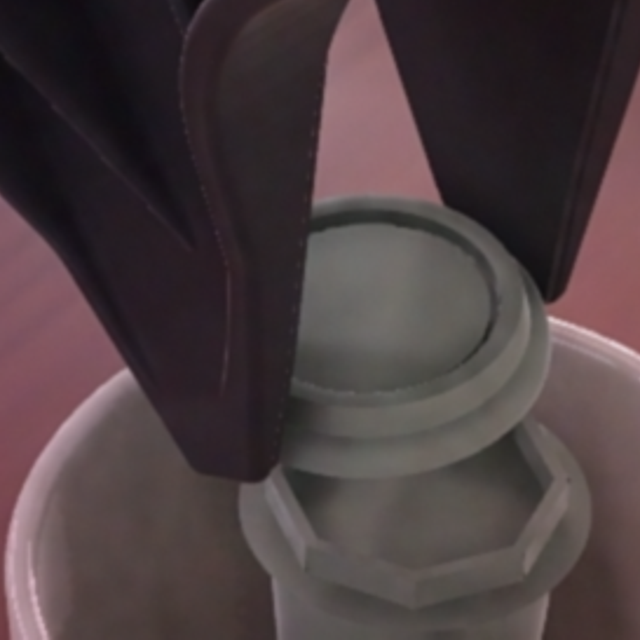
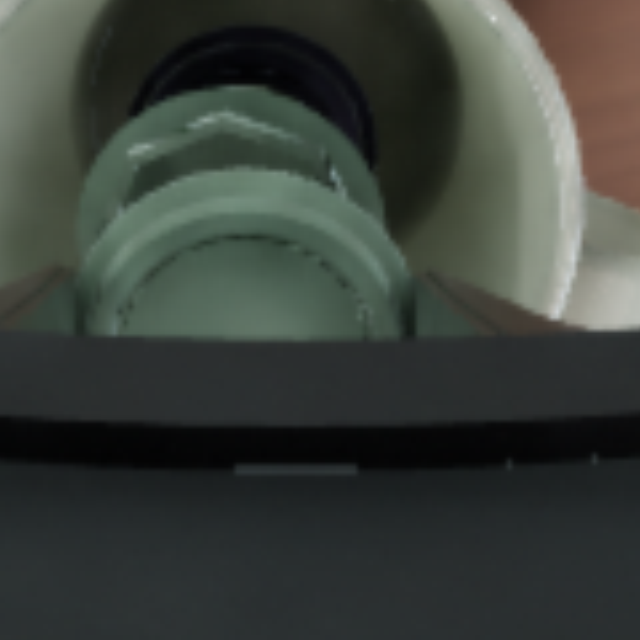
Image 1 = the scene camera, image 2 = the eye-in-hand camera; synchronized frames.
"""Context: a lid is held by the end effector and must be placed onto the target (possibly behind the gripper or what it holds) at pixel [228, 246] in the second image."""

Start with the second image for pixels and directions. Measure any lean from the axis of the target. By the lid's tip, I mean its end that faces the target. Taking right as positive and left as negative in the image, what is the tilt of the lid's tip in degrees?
-3°
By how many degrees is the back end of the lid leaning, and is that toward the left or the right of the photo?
3°, toward the right.
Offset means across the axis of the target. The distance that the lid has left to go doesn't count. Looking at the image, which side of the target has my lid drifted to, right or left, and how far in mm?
Right, 3 mm
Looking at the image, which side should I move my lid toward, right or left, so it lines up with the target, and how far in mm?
Left, 3 mm
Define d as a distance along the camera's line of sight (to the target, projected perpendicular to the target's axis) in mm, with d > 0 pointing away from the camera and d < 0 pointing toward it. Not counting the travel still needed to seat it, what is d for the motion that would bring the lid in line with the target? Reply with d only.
-4
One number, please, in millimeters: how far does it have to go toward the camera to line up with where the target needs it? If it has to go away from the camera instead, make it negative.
+4 mm
